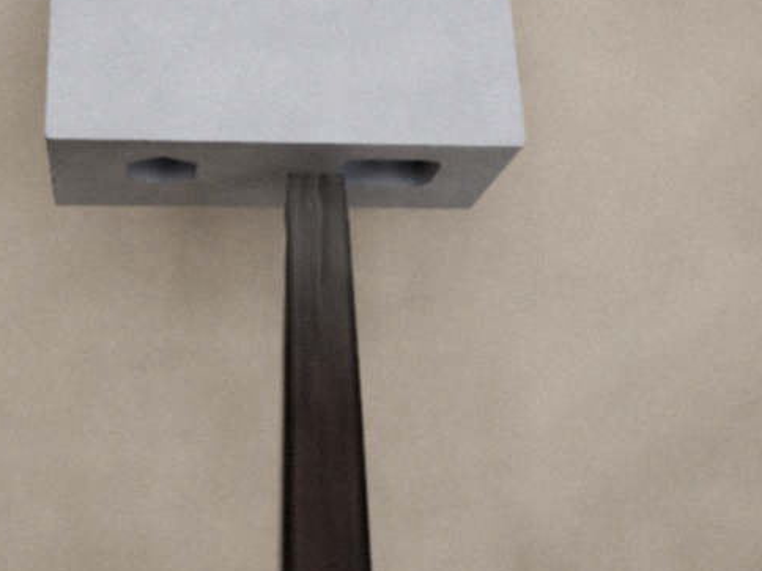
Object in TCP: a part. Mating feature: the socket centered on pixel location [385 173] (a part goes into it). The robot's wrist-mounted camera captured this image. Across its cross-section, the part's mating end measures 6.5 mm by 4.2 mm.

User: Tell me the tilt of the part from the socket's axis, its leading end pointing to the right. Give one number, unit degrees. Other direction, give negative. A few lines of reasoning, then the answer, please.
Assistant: Leading end at [315, 174]
30 mm back along its center line: [323, 510]
If it were straight, that would be at [330, 509]
The difference has a component of 8.0 px to the left
At about 11.8 px/mm, that's 8.0 / 11.8 = 0.7 mm
Its tail end leans asin(0.7 / 30) = 1° that way, so its leading end points to the right
Answer: 1
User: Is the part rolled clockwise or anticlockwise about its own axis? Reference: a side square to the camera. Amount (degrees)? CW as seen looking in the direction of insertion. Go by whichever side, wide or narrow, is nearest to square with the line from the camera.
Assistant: Clockwise, 8°
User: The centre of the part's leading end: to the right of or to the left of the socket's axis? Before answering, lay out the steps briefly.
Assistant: Leading end at [315, 174], socket at [385, 173]
Gap along the axis ≈ 1.6 mm
Pushed straight in, it lands at [315, 157]
Its miss has a component of 69.6 px to the left
Scale that way ≈ 10.44 px/mm
Offset = 69.6 / 10.44 = 6.7 mm
Answer: Left
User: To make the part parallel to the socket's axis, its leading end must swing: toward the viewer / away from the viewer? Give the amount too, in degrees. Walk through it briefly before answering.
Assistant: If it were straight, the part would be seen about 70° from end-on
It's seen about 73° from end-on
Its tail end leans 73 - 70 = 3° away from the viewer, so its leading end points toward the viewer
Answer: Away, 3°
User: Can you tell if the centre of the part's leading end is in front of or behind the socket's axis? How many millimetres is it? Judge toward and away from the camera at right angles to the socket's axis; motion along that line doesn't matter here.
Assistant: In front, 5.5 mm
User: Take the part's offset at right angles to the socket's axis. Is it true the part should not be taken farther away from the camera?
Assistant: No
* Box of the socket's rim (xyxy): [328, 159, 445, 187]
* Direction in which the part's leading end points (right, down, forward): [-0.02, -0.94, 0.33]
